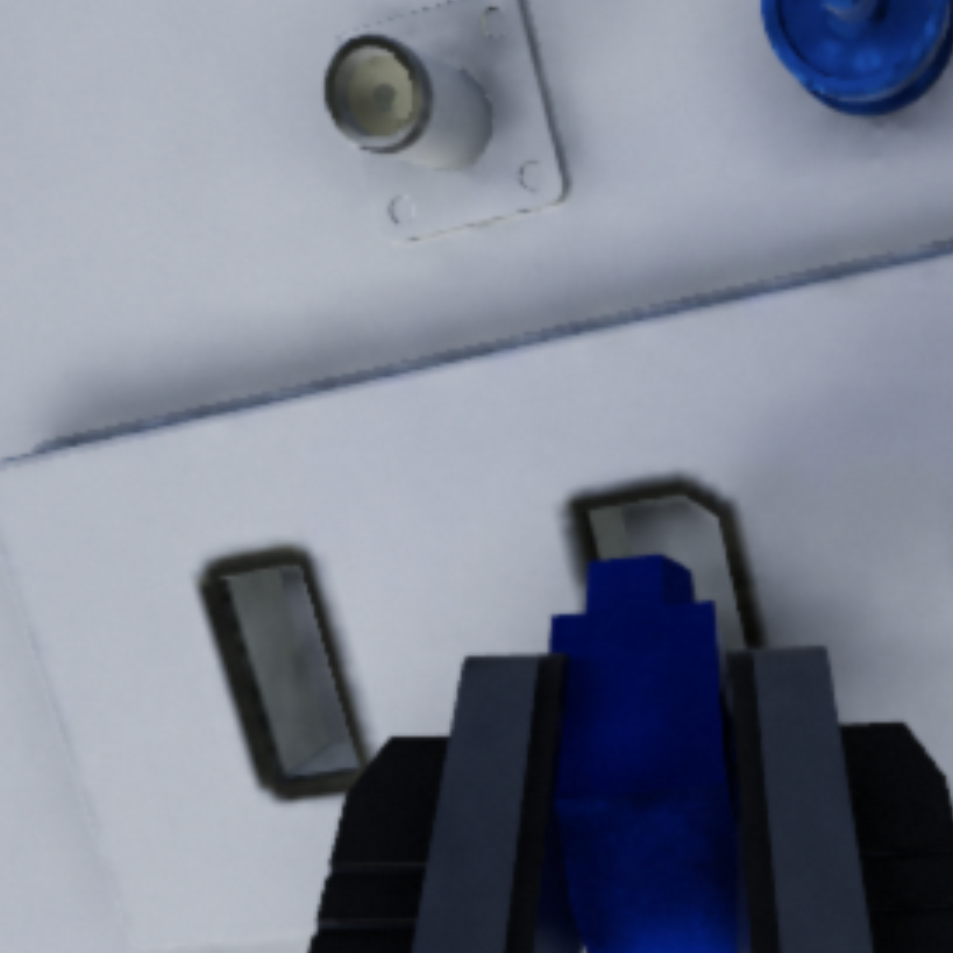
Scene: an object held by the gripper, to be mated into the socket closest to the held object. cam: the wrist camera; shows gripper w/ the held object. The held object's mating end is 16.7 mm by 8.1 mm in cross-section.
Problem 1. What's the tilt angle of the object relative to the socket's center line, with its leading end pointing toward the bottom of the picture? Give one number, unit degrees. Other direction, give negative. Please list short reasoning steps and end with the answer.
Leading end at [653, 632]
20 mm back along its center line: [656, 825]
If it were straight, that would be at [584, 707]
The difference has a component of 128.2 px toward the bottom of the picture
At about 13.6 px/mm, that's 128.2 / 13.6 = 9.4 mm
Its back end leans asin(9.4 / 20) = 28° that way, so its leading end points toward the top of the picture
So: -28
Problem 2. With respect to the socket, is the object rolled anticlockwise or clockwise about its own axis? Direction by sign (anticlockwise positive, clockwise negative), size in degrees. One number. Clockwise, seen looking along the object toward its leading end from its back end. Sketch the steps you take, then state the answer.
Across its leading end, its midline runs from [605, 638] to [701, 627]
Matched to the socket, that would run from [606, 643] to [700, 622]
So it's rolled about 8° clockwise
So: -8
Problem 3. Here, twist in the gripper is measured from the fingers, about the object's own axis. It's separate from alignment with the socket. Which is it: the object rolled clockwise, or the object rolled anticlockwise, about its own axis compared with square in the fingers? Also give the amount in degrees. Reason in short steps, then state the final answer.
Across its leading end, its midline runs from [605, 638] to [701, 627]
Square in the fingers, that would run from [604, 634] to [701, 630]
So it's rolled about 6° anticlockwise
So: 6° anticlockwise
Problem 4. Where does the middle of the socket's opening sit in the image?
[672, 612]
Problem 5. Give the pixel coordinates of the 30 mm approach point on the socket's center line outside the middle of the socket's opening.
[571, 722]
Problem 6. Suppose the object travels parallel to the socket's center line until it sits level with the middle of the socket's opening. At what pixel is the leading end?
[671, 612]
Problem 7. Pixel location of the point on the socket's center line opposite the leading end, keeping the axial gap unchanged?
[654, 632]
